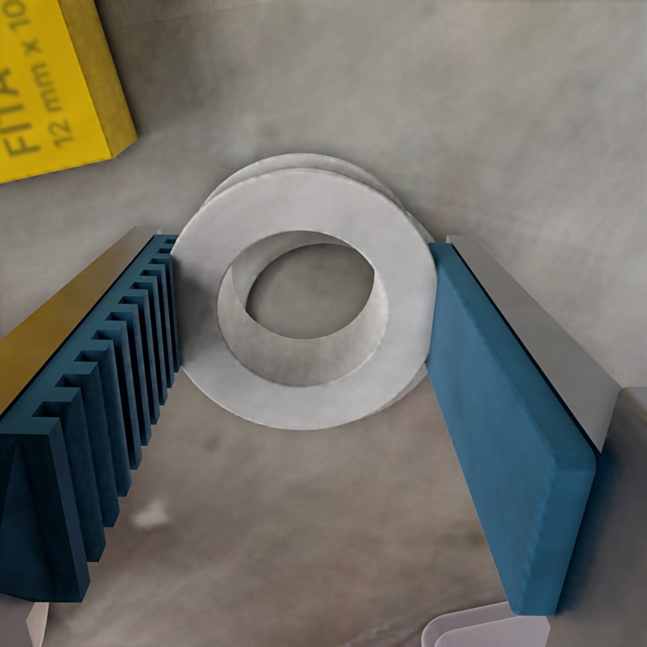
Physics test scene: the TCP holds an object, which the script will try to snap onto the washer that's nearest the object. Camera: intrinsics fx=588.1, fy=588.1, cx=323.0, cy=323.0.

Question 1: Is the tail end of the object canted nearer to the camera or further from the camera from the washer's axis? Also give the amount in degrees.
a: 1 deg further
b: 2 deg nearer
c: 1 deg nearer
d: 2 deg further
b
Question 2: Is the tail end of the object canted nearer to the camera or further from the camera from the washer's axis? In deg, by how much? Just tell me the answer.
nearer, 2 deg
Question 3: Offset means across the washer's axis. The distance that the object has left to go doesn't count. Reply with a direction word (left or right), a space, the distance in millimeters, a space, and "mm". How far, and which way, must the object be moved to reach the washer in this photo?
right 1.4 mm
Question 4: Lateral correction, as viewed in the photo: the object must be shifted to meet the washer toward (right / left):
Right
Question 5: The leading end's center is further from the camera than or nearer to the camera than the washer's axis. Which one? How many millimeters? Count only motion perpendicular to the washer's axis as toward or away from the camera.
nearer, 16.1 mm
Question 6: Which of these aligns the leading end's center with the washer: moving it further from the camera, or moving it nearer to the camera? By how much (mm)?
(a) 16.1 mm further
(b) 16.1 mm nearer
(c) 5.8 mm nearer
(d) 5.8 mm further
a
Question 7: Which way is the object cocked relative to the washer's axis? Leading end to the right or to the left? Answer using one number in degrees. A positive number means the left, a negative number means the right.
-5
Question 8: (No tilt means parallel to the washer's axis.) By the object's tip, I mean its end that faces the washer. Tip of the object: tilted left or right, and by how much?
Right by 5°
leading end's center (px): (303, 274)
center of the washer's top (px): (323, 317)
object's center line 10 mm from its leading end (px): (302, 298)
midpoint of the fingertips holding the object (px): (303, 288)
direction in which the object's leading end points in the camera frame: [-0.02, -0.40, 0.92]
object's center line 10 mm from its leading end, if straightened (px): (309, 298)
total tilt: 6 deg
